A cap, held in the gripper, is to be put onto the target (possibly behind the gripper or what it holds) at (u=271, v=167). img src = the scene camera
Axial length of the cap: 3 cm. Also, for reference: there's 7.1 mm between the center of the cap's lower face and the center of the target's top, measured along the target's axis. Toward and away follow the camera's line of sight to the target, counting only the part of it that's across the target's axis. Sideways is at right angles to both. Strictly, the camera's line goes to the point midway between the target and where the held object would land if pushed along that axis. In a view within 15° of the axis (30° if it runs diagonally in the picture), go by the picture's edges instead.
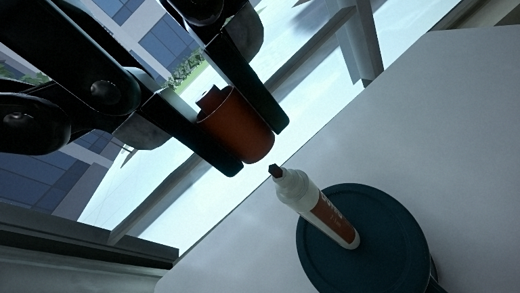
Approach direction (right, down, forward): [0.59, 0.57, 0.58]
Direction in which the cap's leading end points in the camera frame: [0.60, 0.60, 0.53]
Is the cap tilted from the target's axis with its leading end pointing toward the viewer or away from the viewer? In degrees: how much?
Toward, 3.2 degrees
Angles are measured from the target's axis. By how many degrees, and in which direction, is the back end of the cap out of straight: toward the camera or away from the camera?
3.2°, away from the camera
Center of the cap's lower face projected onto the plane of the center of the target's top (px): [267, 155]
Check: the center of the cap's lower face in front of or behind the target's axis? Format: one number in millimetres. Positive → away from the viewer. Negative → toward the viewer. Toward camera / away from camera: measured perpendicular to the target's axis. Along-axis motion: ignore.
7.4
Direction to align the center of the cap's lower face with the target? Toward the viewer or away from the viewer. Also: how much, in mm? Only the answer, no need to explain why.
Toward, 7.4 mm
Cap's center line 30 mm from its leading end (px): [204, 93]
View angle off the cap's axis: 58.4 degrees
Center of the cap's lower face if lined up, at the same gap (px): [261, 158]
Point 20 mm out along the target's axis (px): [240, 139]
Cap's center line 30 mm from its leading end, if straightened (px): [204, 95]
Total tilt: 3.4 degrees
